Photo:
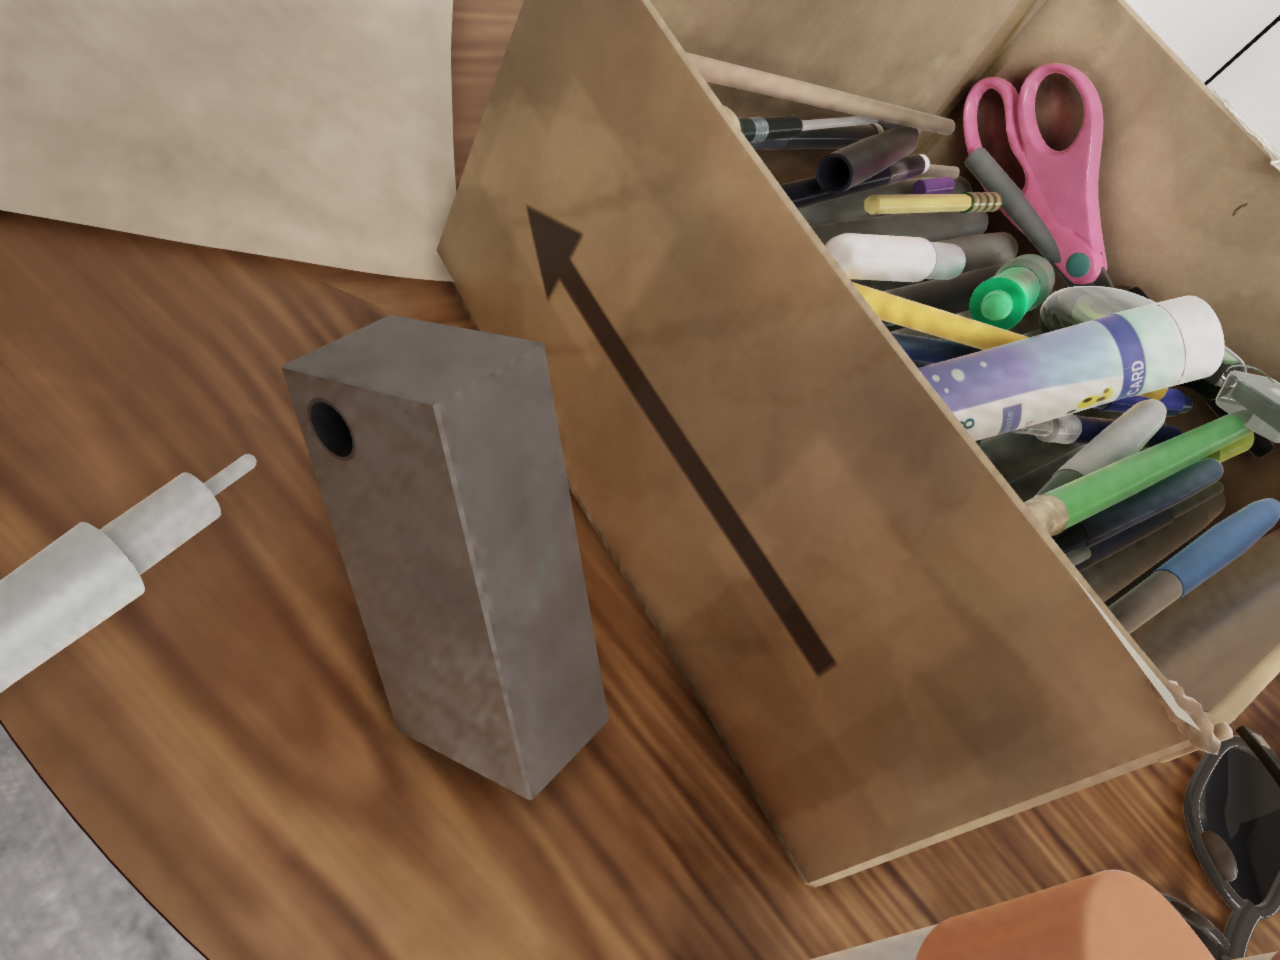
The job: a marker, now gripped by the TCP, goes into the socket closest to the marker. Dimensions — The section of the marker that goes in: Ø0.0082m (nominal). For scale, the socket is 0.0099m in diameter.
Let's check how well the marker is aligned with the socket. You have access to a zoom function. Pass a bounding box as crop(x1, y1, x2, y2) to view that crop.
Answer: crop(100, 320, 450, 670)
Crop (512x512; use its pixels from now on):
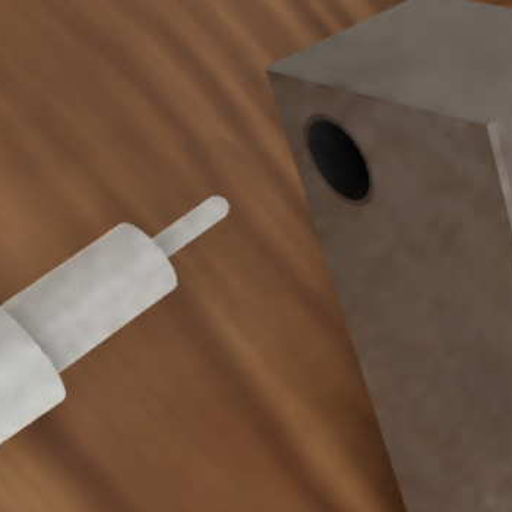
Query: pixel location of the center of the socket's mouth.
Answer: [338, 160]
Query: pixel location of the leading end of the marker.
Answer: [225, 201]
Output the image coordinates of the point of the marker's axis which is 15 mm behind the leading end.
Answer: [107, 284]
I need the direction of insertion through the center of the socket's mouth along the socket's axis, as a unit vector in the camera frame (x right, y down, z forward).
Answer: [0.58, -0.46, 0.67]
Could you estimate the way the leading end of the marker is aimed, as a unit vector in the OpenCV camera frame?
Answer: [0.55, -0.57, 0.60]
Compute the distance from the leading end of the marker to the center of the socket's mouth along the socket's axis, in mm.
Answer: 12.2 mm
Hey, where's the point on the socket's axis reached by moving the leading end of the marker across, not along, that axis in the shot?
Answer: [247, 210]
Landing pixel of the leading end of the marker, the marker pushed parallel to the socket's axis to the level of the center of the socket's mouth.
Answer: [317, 152]
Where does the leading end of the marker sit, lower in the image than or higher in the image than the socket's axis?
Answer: higher
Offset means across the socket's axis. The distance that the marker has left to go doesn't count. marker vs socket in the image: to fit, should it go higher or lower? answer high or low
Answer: low
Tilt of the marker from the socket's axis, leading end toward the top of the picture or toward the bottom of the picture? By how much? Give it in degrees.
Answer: up, 7 degrees
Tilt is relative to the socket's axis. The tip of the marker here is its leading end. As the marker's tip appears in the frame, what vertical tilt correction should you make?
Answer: Tip tilted down
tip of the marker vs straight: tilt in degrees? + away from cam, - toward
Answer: -3°
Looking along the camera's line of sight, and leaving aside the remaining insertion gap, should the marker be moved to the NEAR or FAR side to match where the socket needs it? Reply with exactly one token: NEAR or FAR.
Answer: NEAR
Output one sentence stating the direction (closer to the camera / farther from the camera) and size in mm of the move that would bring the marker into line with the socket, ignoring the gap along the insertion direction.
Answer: Move it 3.2 mm closer to the camera.
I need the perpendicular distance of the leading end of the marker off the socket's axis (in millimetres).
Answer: 3.7 mm
